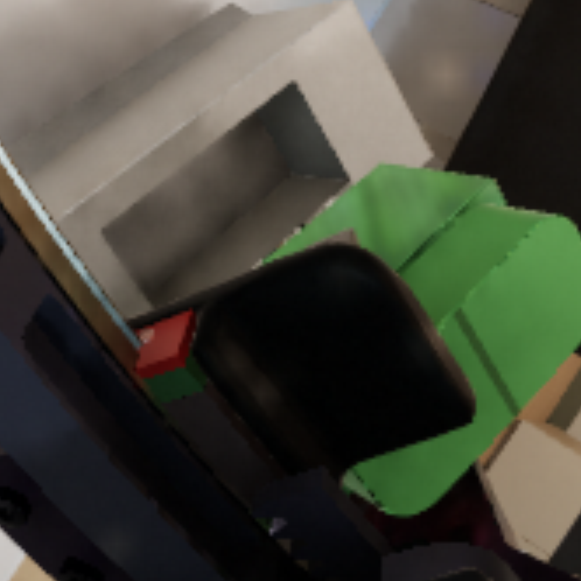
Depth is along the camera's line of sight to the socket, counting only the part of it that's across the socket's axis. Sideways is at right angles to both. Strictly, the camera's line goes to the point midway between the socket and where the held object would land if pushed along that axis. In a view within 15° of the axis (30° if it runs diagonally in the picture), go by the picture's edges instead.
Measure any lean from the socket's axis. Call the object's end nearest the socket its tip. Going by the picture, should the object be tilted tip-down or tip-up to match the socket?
tip-down

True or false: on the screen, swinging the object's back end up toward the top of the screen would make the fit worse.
False

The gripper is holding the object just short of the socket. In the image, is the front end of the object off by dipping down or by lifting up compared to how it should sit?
up

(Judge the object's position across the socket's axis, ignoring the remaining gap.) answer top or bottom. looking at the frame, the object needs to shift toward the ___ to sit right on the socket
top

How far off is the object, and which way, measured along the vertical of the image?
16.1 mm toward the bottom

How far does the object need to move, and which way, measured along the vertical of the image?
16.1 mm toward the top

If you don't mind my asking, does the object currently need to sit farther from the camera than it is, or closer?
closer

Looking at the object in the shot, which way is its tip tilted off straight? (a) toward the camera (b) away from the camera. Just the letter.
b
